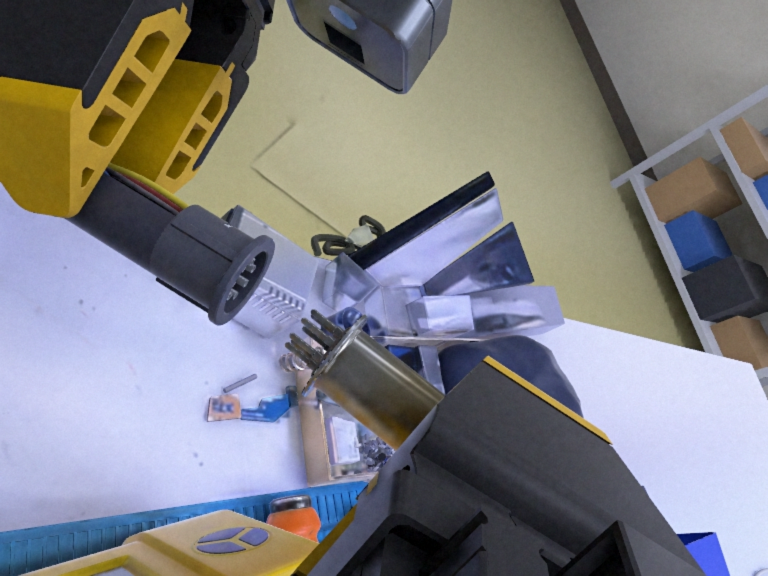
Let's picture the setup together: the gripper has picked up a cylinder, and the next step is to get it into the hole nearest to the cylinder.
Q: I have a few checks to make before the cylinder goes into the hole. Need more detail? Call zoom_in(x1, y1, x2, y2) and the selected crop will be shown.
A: zoom_in(140, 206, 510, 576)
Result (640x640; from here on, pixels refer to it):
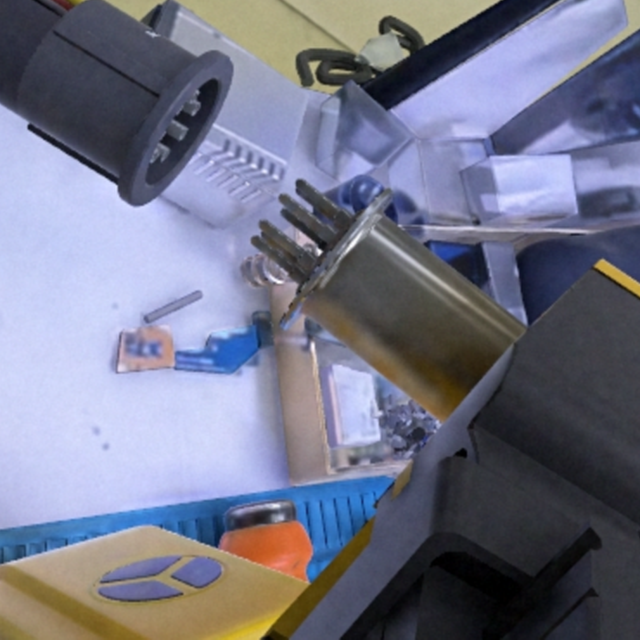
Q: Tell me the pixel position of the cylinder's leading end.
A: (275, 209)
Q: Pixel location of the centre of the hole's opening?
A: (184, 132)
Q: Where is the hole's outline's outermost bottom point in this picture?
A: (149, 186)
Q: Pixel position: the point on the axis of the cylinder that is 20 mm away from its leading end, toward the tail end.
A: (369, 283)
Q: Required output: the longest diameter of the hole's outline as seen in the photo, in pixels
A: 126
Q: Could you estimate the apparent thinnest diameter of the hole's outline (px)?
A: 31
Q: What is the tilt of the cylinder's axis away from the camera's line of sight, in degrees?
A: 81.4
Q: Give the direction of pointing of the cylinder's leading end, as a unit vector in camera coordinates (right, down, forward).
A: [-0.79, -0.61, 0.07]
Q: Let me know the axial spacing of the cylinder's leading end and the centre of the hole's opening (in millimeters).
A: 20.4
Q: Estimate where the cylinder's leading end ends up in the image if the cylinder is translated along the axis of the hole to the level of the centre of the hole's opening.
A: (172, 145)
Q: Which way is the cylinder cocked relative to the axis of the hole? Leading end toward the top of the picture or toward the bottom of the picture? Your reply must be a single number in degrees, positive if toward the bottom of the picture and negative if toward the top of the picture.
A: -6.3
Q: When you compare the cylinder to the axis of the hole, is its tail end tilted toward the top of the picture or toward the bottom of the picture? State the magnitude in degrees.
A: 6.3° down
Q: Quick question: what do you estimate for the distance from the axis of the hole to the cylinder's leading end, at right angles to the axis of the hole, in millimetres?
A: 3.3
